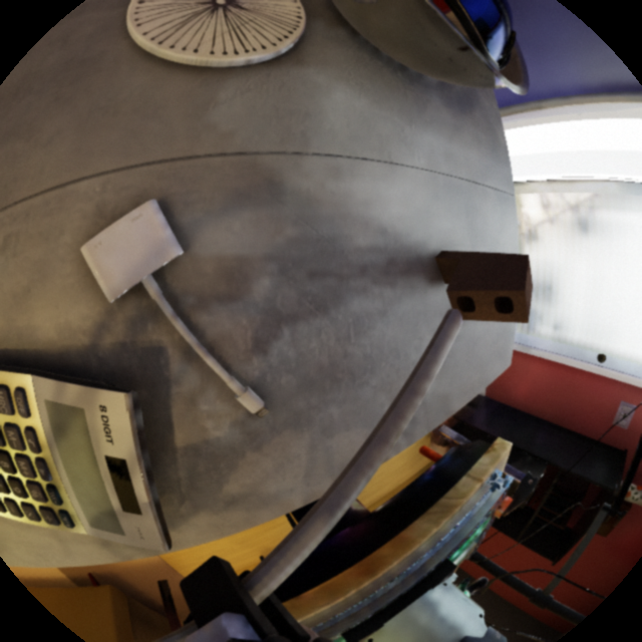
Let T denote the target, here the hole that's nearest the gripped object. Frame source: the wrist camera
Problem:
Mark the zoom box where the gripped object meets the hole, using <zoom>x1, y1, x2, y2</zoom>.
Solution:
<zoom>390, 240, 510, 360</zoom>
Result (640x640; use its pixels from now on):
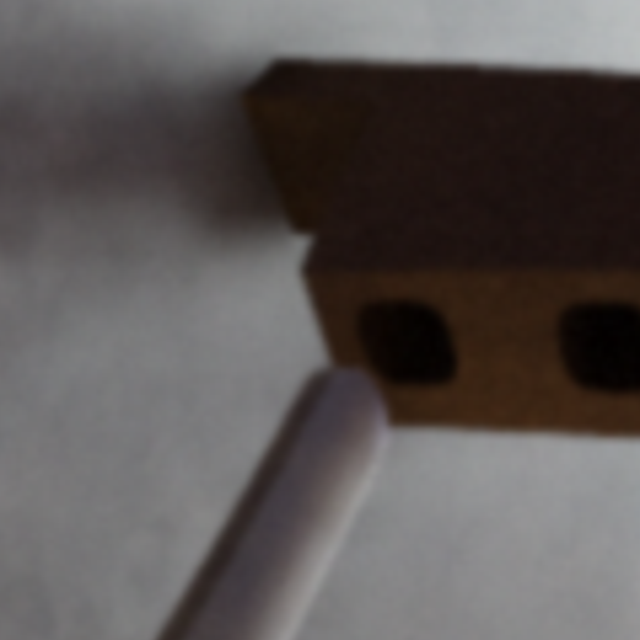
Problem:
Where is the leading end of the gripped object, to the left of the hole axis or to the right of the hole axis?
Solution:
Left
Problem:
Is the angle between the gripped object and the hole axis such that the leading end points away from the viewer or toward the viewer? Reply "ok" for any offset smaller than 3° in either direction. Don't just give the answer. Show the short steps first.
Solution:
Leading end at [349, 405]
20 mm back along its center line: [280, 529]
If it were straight, that would be at [287, 549]
The difference has a component of 14.4 px toward the viewer
At about 6.15 px/mm, that's 14.4 / 6.15 = 2.3 mm
Its tail end leans asin(2.3 / 20) = 7° that way, so its leading end points away from the viewer
=> Away
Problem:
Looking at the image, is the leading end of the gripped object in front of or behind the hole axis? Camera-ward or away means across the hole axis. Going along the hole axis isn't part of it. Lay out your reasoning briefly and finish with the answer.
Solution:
Leading end at [349, 405], hole at [407, 344]
Gap along the axis ≈ 15.6 mm
Pushed straight in, it lands at [389, 307]
Its miss has a component of 26.5 px toward the viewer
Scale that way ≈ 6.32 px/mm
Offset = 26.5 / 6.32 = 4.2 mm
=> In front
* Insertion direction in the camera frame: [0.57, -0.70, 0.43]
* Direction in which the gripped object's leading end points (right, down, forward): [0.64, -0.60, 0.49]
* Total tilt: 8°
